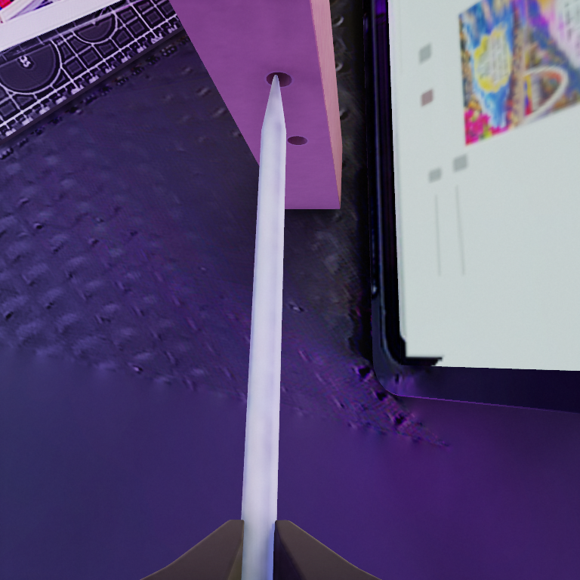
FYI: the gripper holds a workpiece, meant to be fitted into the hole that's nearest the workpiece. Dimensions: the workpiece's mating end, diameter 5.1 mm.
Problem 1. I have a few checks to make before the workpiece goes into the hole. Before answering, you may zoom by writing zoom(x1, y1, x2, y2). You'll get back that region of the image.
zoom(190, 20, 350, 180)
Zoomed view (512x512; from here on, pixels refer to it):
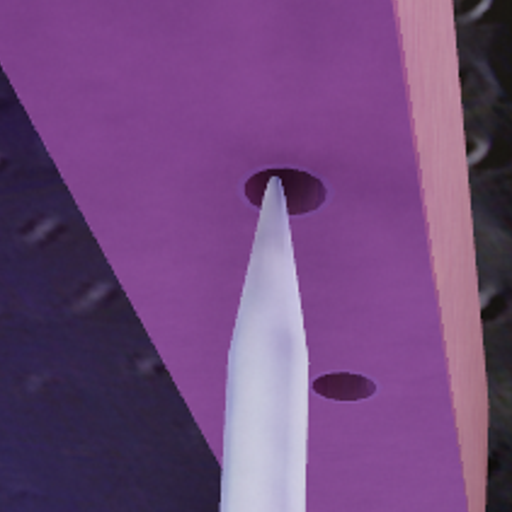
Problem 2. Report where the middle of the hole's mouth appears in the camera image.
[285, 192]
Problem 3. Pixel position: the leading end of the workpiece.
[275, 180]
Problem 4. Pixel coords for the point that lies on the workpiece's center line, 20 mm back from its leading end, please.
[268, 375]
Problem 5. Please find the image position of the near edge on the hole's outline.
[286, 168]
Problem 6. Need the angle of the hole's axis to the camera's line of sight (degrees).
59
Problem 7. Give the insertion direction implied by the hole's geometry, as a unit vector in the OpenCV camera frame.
[0.04, -0.99, 0.12]
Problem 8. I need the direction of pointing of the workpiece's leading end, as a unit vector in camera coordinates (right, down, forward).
[0.02, -0.93, 0.38]
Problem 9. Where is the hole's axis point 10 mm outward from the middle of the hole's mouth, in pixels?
[279, 302]
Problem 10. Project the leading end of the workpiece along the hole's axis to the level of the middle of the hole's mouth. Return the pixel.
[276, 159]
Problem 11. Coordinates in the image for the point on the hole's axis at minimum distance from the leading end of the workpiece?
[284, 212]
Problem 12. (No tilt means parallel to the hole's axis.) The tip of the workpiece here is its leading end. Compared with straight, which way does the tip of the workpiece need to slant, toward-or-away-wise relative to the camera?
Toward the camera
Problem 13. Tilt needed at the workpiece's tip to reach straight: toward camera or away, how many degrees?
Toward, 15°
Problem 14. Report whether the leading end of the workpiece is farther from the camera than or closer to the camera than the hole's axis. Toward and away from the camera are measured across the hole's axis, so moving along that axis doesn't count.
closer
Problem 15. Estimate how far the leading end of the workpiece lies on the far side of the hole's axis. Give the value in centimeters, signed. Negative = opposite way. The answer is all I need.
-0.47
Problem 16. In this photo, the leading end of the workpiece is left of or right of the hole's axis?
left
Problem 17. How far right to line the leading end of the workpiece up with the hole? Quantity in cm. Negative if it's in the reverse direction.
0.09
